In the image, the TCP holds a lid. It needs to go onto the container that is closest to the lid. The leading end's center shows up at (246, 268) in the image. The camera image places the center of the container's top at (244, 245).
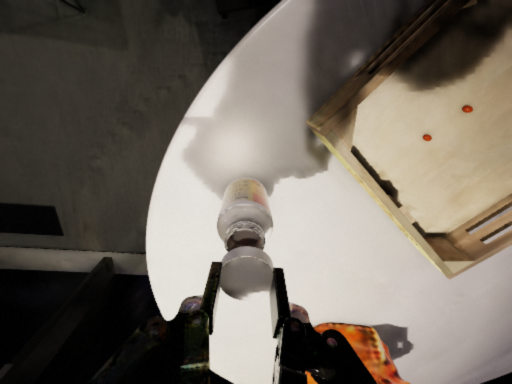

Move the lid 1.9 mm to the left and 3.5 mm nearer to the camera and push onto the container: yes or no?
No. That move goes the wrong way. Tilt the lid's rear end 5° further from the camera, pivoting on its leading end. Shift the lid 1.9 mm to the left and 3.5 mm further from the camera. Then slide it straight on.
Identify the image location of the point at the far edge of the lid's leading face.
(246, 289)
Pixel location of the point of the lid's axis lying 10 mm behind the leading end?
(246, 278)
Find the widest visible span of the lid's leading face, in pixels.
53 px
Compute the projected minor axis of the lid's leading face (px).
43 px
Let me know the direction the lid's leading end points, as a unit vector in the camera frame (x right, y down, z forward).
[-0.02, -0.36, 0.93]
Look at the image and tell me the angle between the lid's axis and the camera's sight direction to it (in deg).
41°
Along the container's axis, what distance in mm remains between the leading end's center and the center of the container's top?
30.4 mm
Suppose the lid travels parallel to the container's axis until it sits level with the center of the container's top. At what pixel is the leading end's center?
(246, 242)
